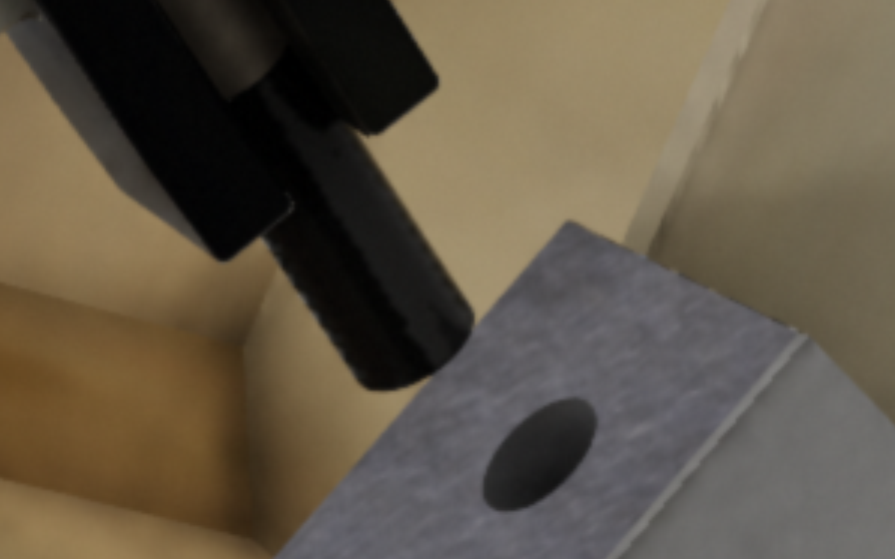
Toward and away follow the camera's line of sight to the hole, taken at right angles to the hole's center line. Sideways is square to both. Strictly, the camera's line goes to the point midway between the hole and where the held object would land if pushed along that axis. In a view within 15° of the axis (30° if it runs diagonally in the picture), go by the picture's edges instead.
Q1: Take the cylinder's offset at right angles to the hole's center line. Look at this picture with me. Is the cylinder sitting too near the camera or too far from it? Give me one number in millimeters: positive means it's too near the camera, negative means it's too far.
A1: -3.2 mm
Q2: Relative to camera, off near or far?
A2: Far
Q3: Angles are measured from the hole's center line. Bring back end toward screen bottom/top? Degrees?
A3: Toward screen bottom, 10.2°
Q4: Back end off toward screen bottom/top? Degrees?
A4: Toward screen top, 10.2°
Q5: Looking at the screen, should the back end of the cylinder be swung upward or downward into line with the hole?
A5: downward
